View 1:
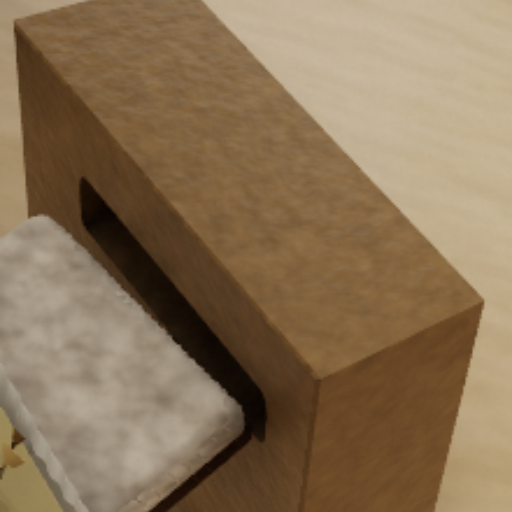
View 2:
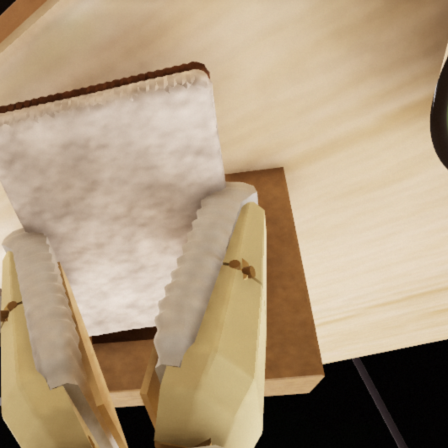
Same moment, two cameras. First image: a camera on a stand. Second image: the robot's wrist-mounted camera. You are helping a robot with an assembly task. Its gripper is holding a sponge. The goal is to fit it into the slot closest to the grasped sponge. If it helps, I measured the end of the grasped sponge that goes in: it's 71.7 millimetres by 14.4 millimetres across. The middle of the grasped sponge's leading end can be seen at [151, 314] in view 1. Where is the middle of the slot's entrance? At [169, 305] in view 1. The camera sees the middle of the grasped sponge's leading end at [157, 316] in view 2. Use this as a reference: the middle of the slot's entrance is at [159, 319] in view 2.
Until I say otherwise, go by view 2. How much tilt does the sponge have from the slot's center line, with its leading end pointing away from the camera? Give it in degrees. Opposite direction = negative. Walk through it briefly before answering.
If it were straight, the sponge would be seen about 19° from end-on
It's seen about 41° from end-on
Its tail end leans 41 - 19 = 22° away from the camera, so its leading end points toward the camera
Final answer: -22
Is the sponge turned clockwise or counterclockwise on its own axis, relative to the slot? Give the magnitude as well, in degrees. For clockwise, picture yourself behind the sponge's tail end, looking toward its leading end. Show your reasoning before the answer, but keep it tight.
Across its leading end, its midline runs from [81, 328] to [238, 304]
Matched to the slot, that would run from [81, 327] to [238, 305]
So it's rolled about 1° counterclockwise
Final answer: Counterclockwise, 1 degree
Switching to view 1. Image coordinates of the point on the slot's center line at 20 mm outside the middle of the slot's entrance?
[78, 342]
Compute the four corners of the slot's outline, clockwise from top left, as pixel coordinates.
[78, 170], [268, 398], [264, 448], [81, 223]
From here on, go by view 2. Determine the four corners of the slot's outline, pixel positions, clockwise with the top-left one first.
[76, 309], [242, 293], [248, 330], [77, 346]
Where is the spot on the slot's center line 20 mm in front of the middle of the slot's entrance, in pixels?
[155, 305]
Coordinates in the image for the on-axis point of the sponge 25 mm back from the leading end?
[145, 277]
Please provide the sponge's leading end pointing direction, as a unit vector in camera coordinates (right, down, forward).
[0.24, 0.68, 0.69]
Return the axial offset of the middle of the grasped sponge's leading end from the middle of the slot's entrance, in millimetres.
4.3 mm
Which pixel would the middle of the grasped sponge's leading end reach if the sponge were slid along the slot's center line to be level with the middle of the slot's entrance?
[158, 319]
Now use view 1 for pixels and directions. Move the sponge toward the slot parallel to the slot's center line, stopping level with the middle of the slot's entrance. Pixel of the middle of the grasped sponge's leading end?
[170, 306]
